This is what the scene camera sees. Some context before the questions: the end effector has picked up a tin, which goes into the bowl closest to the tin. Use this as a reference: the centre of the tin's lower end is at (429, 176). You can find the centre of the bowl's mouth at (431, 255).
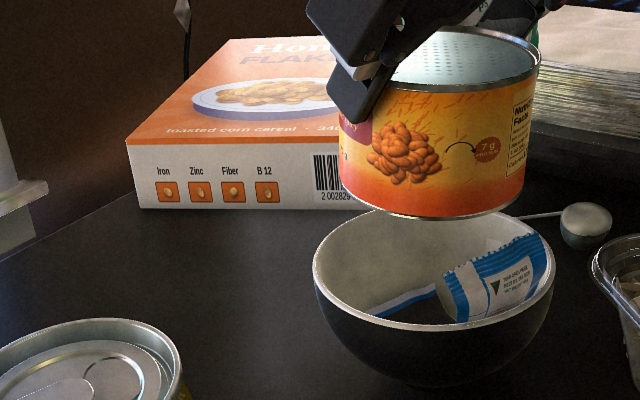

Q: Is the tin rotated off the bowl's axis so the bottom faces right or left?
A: left
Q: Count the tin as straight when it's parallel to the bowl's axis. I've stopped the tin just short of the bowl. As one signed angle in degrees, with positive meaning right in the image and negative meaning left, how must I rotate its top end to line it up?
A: -4°
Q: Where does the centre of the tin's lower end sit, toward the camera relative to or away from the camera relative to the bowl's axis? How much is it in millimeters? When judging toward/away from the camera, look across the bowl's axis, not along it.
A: away, 1 mm
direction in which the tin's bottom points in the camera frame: [0.02, 0.88, 0.48]
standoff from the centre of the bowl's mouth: 43 mm
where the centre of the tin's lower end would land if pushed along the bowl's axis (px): (431, 255)
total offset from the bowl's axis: 1 mm
